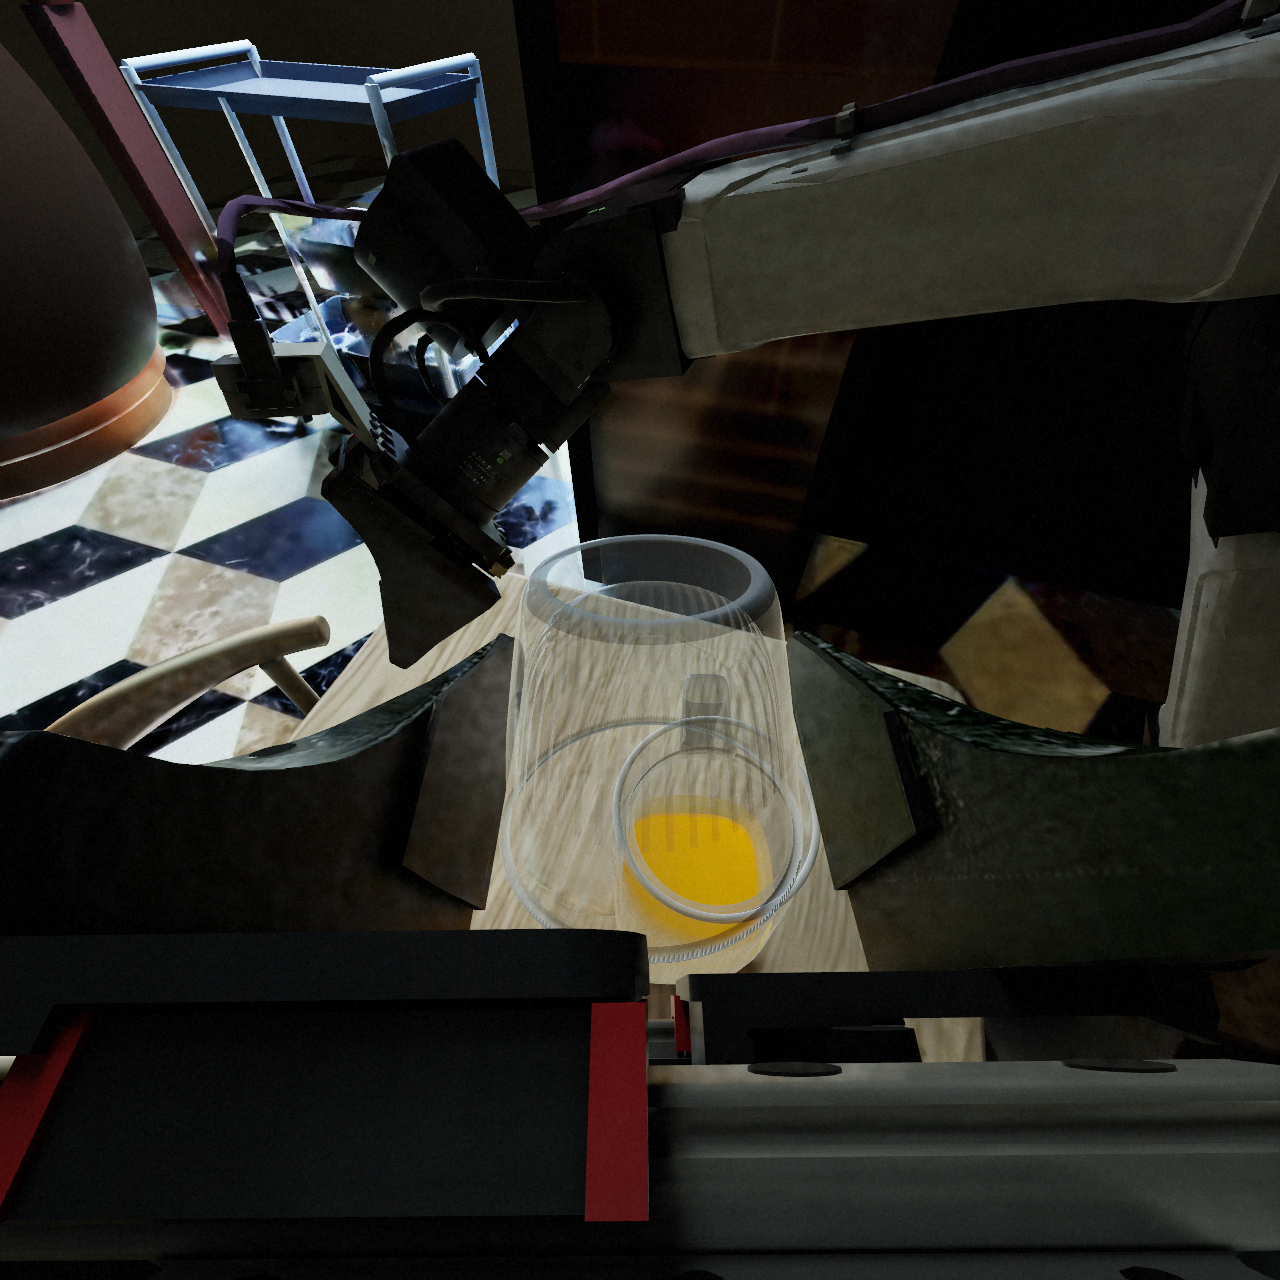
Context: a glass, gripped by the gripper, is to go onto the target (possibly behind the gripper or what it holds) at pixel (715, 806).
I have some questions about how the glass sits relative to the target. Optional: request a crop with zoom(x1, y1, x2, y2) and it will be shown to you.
zoom(210, 460, 980, 1230)
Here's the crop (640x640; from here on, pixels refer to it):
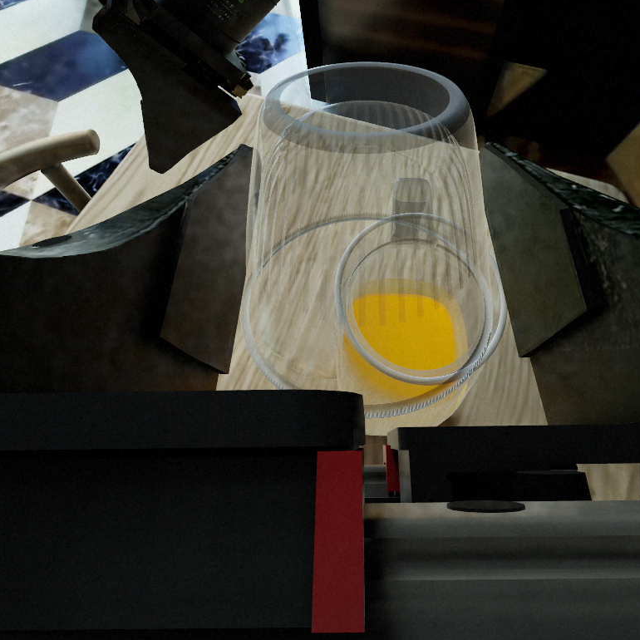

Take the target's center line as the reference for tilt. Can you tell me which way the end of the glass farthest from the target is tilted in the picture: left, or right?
Left

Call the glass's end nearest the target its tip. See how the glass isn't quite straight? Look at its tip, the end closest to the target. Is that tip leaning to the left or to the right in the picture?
Right

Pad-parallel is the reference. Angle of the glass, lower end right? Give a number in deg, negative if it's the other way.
0

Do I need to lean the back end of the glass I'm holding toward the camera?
Yes.

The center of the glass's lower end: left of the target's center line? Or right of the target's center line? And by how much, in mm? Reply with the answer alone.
20.4 mm left

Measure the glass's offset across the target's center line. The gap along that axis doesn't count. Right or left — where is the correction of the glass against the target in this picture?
Right

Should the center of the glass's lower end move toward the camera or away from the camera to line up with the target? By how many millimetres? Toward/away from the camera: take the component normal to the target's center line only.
19.2 mm away

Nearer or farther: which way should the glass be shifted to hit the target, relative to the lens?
Farther
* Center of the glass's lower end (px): (366, 294)
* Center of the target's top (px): (420, 288)
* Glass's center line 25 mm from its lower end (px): (365, 241)
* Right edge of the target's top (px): (508, 310)
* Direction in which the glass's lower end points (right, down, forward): [0.02, 0.87, 0.50]
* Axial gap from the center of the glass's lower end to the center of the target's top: 32.4 mm
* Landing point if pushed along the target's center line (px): (364, 319)
